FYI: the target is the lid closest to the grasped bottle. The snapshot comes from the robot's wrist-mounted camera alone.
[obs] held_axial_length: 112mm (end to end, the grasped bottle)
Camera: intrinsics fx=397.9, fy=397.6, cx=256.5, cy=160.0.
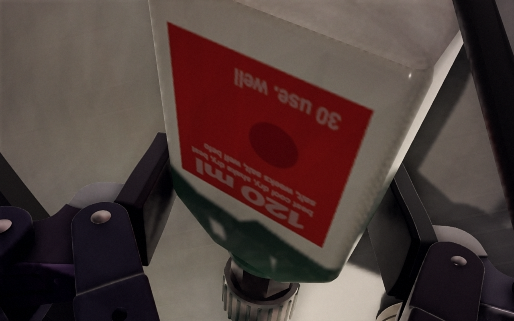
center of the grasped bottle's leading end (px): [263, 267]
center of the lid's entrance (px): [262, 272]
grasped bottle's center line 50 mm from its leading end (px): [277, 186]
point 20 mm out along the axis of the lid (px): [267, 239]
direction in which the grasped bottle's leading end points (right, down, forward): [-0.07, 0.68, 0.73]
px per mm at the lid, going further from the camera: 2.1
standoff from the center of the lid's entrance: 6 mm
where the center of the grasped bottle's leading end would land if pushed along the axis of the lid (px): [262, 276]
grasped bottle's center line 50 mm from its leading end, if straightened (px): [277, 166]
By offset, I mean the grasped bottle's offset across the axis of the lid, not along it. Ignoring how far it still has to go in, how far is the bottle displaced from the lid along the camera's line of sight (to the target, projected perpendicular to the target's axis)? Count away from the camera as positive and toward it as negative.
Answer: -2 mm
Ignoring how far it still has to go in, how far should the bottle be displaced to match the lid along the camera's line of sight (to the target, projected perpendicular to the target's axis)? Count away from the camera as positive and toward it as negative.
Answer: +2 mm
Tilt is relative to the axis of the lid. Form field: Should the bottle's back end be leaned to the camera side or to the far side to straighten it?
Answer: The back end should be leaned 10° to the far side.
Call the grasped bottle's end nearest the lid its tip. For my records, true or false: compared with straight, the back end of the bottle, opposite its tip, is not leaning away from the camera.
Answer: True
